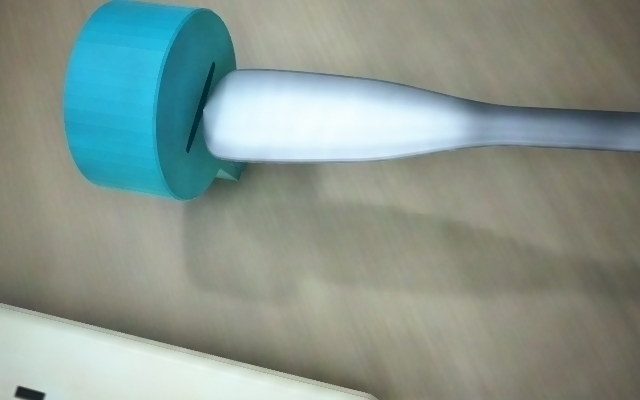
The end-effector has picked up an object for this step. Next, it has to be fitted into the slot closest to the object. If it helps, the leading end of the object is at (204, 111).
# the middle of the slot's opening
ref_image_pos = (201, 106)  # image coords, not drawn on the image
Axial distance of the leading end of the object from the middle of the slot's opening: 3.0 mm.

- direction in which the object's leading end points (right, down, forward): [-0.96, -0.10, 0.27]
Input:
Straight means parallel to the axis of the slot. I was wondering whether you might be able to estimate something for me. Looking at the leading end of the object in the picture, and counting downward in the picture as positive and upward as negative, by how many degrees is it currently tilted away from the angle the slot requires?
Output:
+3°
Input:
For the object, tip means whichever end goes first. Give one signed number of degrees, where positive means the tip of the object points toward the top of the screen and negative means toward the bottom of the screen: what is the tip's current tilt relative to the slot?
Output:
-3
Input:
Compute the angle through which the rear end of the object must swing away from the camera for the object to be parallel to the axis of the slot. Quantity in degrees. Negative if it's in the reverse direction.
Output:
1
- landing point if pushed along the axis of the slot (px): (192, 109)
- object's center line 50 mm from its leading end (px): (425, 128)
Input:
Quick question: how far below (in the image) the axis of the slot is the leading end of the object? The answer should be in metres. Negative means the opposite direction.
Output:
0.0009
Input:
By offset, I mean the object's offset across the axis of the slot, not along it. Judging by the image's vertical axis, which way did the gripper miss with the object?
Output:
Down
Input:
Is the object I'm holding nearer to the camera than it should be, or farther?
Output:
It's nearer than it should be.
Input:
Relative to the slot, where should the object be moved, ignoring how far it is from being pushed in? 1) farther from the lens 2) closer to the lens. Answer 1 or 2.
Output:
1
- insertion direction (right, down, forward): [-0.96, -0.16, 0.24]
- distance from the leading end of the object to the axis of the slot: 0.0046 m
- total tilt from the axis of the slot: 4°
